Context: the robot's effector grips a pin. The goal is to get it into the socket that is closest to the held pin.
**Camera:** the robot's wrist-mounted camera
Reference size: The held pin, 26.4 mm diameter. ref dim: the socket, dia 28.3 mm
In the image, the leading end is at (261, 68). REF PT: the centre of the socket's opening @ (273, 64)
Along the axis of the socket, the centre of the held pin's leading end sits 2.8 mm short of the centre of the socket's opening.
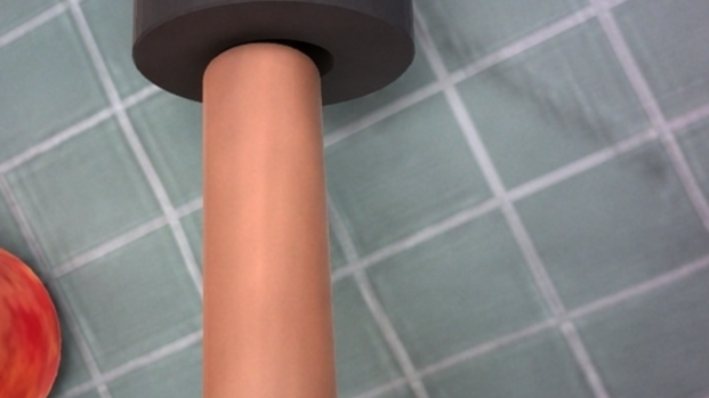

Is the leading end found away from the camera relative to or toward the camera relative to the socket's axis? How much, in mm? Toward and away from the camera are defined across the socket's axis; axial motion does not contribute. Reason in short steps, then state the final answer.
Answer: Leading end at (261, 68), socket at (273, 64)
Gap along the axis ≈ 2.8 mm
Pushed straight in, it lands at (261, 56)
Its miss has a component of 7.6 px toward the camera
Scale that way ≈ 1.71 px/mm
Offset = 7.6 / 1.71 = 4.4 mm
So: 4.4 mm toward
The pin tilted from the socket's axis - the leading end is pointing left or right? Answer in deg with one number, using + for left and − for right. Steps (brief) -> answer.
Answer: Leading end at (261, 68)
50 mm back along its center line: (267, 279)
If it were straight, that would be at (263, 287)
The difference has a component of 4.0 px right
At about 4.77 px/mm, that's 4.0 / 4.77 = 0.8 mm
Its tail end leans asin(0.8 / 50) = 1° that way, so its leading end points left
So: +1
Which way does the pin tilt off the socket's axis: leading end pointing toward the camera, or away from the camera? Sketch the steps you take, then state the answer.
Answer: If it were straight, the pin would be seen about 68° from end-on
It's seen about 59° from end-on
Its tail end leans 68 - 59 = 9° toward the camera, so its leading end points away from the camera
So: Away
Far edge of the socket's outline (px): (273, 86)
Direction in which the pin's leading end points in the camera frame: [-0.03, -0.93, 0.36]
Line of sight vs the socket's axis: 67 degrees
